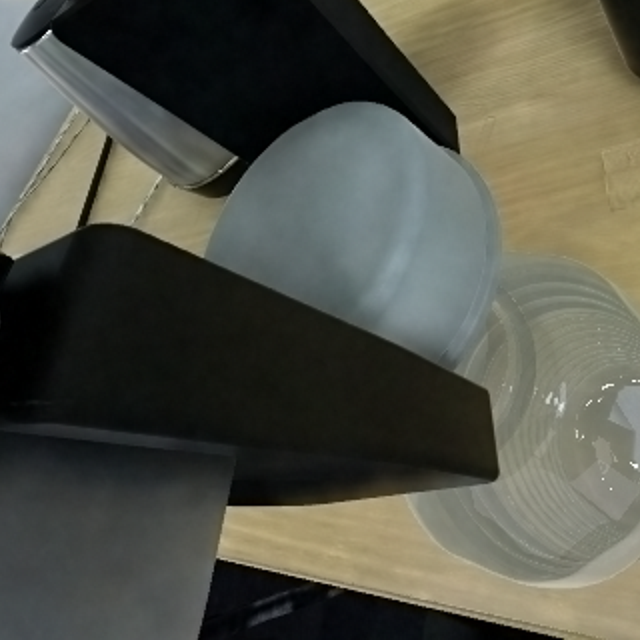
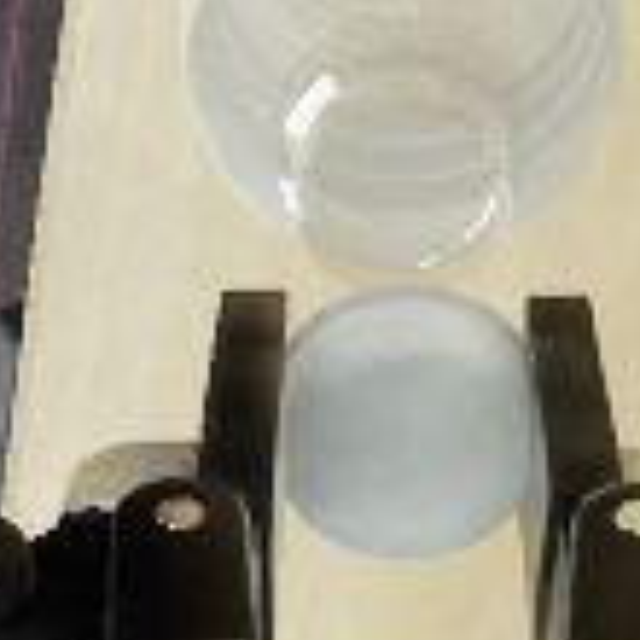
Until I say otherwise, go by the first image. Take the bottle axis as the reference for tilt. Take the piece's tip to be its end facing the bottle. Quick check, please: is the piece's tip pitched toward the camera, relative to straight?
Yes
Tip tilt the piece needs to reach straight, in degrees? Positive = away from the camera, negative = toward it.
+3°
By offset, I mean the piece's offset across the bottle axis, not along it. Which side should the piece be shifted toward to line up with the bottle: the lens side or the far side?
the far side
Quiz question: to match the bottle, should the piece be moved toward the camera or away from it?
Away from it
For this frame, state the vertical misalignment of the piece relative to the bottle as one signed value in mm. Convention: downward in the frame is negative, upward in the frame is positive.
+6.8 mm
